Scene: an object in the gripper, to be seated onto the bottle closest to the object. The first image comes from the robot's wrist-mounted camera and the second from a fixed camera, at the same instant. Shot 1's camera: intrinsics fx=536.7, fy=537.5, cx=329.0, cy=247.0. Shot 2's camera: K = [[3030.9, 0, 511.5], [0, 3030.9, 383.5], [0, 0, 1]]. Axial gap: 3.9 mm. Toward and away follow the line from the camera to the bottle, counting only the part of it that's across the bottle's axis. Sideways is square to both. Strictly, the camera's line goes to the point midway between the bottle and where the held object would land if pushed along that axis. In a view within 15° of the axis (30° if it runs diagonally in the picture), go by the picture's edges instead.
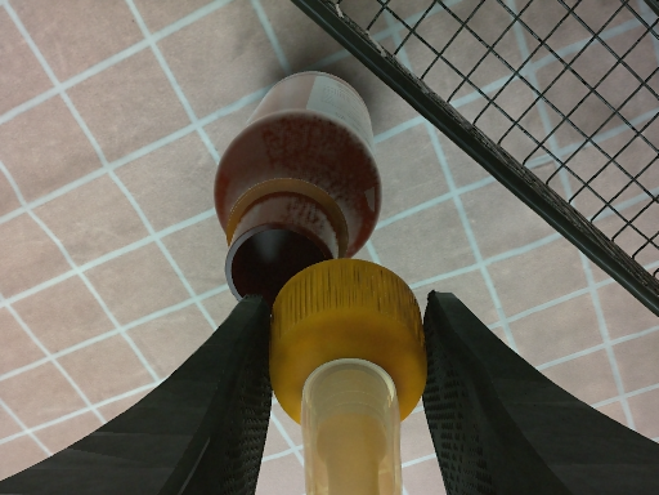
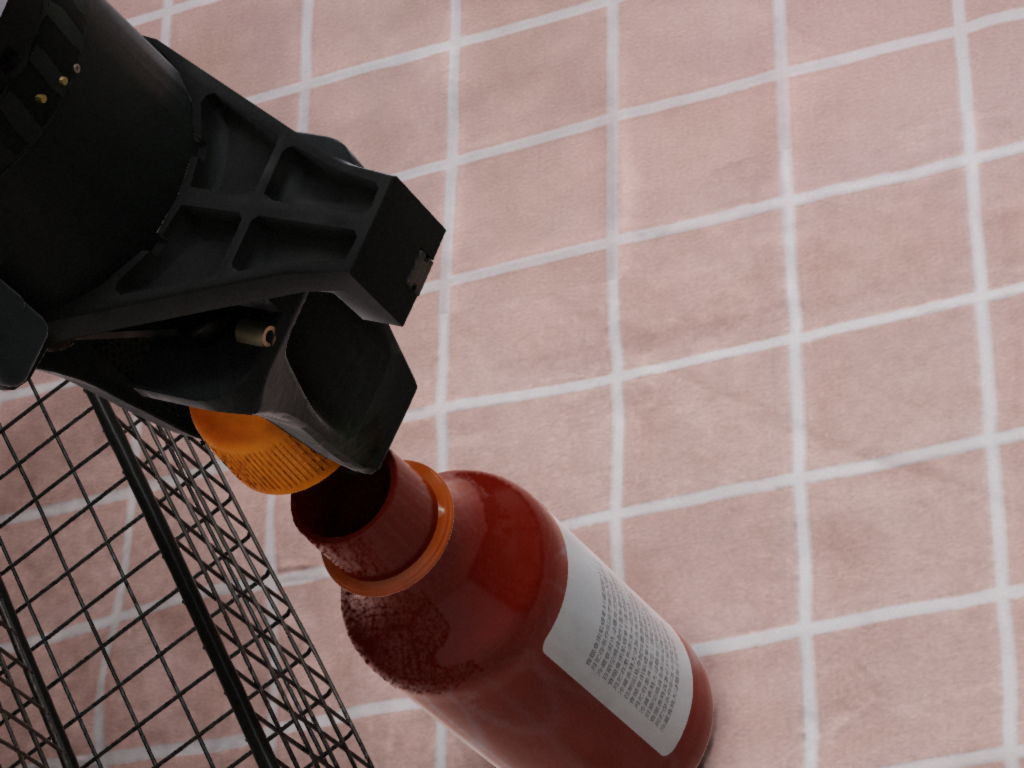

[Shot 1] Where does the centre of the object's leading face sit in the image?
[345, 322]

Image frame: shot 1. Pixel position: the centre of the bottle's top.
[280, 274]

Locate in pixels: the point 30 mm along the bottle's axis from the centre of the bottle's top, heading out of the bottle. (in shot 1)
[262, 361]

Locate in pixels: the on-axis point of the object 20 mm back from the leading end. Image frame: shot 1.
[347, 386]

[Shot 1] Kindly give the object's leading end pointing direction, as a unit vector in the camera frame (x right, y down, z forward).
[0.01, -0.46, 0.89]

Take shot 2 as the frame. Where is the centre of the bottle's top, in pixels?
[343, 488]

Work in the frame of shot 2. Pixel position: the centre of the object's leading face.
[297, 423]

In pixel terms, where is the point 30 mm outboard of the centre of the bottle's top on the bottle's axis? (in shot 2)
[269, 423]

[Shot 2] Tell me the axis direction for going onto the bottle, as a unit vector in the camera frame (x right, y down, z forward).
[0.43, 0.44, 0.79]

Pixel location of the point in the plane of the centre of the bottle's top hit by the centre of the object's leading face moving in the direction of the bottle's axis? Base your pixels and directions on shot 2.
[306, 432]

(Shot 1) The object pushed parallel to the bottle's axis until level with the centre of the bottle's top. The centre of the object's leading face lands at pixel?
[345, 312]

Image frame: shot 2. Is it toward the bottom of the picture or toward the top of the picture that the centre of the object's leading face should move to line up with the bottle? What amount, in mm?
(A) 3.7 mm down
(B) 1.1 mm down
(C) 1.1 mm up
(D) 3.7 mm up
A

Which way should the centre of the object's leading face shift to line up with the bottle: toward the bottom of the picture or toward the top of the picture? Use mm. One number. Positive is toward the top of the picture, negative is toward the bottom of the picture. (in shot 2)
-3.7

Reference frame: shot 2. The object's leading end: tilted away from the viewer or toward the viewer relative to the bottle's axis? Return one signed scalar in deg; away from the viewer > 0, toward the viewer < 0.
-1

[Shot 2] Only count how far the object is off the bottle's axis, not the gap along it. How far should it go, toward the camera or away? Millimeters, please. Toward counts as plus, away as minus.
+16.8 mm

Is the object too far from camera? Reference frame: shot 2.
Yes

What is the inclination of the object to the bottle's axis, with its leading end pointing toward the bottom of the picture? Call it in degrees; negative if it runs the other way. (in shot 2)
1

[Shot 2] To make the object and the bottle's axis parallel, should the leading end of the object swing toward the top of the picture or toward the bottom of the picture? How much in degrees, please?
up, 1°

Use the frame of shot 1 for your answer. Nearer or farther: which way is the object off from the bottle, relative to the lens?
Farther

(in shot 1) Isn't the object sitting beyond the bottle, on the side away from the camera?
Yes
